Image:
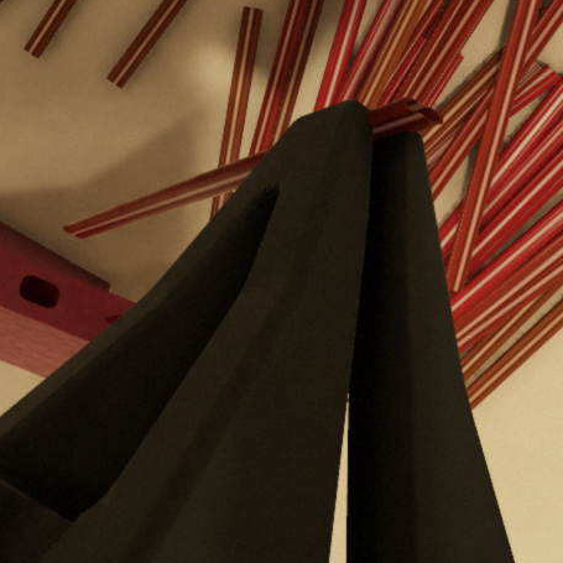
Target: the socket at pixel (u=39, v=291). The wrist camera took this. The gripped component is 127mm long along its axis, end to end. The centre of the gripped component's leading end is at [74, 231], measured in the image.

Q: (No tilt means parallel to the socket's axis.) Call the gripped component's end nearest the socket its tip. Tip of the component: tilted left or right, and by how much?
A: Left by 3°
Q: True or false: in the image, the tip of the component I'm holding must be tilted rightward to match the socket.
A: True
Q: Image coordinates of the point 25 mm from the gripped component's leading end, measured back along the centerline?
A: [112, 218]
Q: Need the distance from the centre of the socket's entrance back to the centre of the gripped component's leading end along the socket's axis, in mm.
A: 23 mm
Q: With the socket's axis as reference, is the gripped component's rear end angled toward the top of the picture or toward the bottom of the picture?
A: Down
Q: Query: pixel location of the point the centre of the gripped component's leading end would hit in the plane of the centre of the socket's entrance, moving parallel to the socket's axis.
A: [49, 254]
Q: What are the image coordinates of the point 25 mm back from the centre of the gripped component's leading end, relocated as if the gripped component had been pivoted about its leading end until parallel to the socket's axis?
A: [107, 201]
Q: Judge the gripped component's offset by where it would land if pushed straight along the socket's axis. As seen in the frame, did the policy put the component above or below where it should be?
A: Above
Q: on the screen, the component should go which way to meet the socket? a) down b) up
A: a
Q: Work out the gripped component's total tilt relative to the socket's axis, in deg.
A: 9°
